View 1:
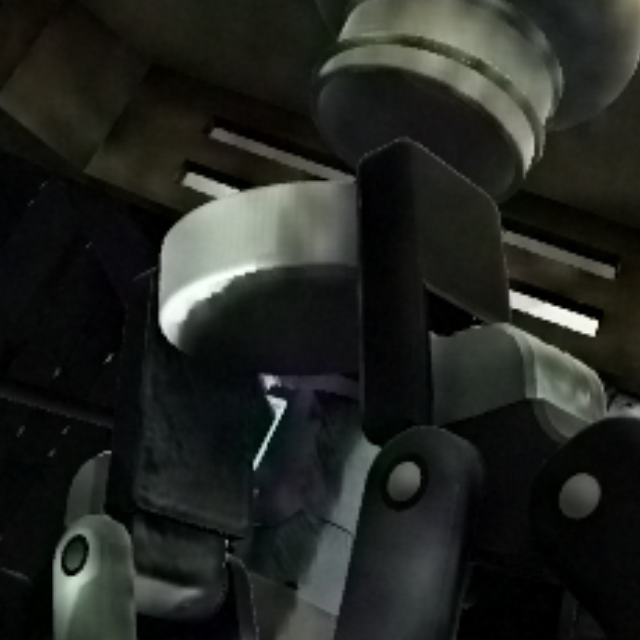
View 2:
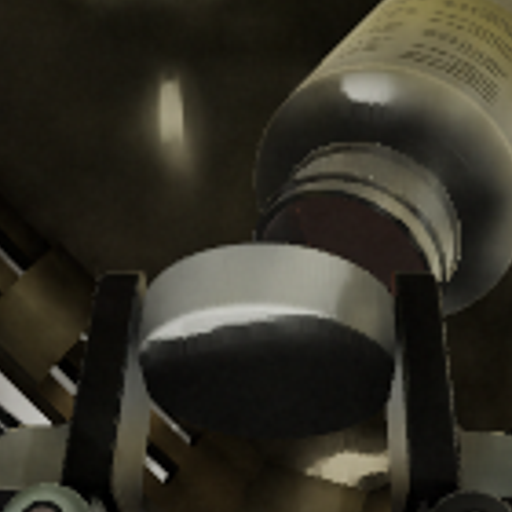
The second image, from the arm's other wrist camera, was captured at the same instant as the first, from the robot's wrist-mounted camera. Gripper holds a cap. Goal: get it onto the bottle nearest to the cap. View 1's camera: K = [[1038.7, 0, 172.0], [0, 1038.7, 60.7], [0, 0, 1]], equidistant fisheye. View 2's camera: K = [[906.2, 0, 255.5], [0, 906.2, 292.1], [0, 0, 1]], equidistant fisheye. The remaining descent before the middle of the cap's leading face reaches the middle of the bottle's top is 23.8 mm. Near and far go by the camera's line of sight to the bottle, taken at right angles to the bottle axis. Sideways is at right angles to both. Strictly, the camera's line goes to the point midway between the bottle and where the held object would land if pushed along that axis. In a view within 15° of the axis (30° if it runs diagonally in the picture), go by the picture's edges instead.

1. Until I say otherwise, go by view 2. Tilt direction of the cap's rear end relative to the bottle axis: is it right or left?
right
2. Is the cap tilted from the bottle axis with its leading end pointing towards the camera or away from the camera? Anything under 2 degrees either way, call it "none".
towards
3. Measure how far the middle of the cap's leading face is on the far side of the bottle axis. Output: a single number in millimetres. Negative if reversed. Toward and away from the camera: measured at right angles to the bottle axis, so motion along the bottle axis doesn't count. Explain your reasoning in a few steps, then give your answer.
View 2: leading end at [270, 321], bottle at [340, 275]
View 1: leading end at [307, 254], bottle at [413, 142]
Let g be the gap along the axis, d the offset away from view 2's camera, and s the offset to the right in view 2
s ≈ -5.8 mm
In view 2 it looks 12.0 mm out along the axis: 0.63 g + 0.78 d + 0.02 s = 12.0
In view 1 it looks 20.1 mm out along the axis: 0.85 g + 0.45 d - 0.25 s = 20.1
Solving: g = 24.0 mm, d = -3.8 mm
=> -3.8
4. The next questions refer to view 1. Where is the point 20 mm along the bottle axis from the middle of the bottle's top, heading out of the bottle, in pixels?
[362, 253]
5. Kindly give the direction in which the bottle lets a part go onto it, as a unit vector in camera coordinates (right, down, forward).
[0.47, -0.74, 0.48]
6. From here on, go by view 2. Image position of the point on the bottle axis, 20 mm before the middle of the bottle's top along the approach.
[300, 341]
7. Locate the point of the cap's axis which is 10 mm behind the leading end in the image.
[266, 377]
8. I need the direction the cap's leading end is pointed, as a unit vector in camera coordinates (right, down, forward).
[0.06, -0.82, 0.57]
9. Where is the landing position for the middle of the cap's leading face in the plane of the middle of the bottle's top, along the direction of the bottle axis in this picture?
[321, 244]
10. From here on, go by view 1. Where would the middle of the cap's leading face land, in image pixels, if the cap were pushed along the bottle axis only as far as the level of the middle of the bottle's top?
[372, 122]
